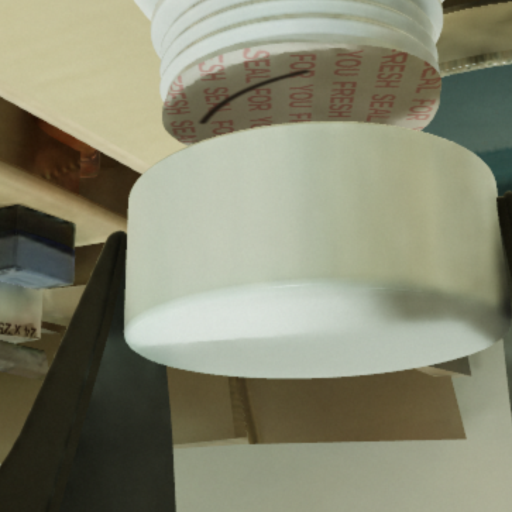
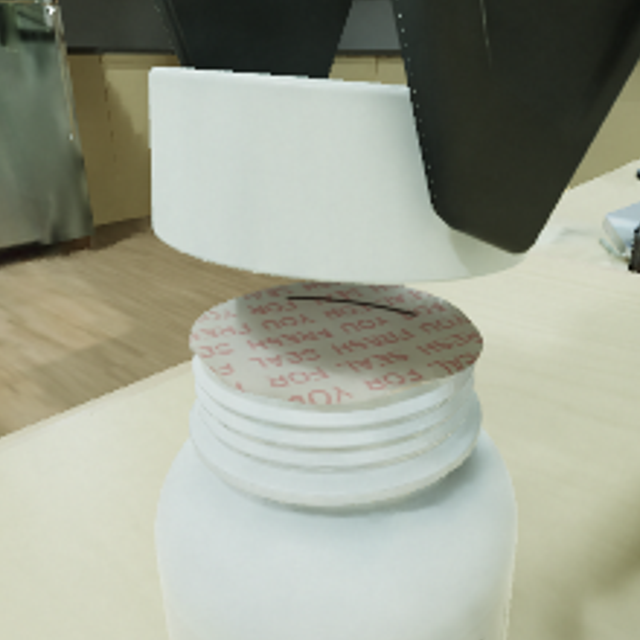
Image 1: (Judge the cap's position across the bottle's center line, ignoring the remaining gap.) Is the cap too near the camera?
Yes

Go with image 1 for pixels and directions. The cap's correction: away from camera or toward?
Away from the camera.

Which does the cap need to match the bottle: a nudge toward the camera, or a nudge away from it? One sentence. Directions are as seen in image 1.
It needs a nudge away from the camera.

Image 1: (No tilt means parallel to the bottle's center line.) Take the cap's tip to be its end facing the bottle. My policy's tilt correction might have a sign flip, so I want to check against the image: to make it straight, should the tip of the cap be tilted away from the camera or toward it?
The tip should be tilted toward the camera.

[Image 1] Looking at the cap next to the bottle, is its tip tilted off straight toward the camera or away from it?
Its tip is tilted off away from the camera.

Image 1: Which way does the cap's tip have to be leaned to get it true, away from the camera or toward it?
Toward
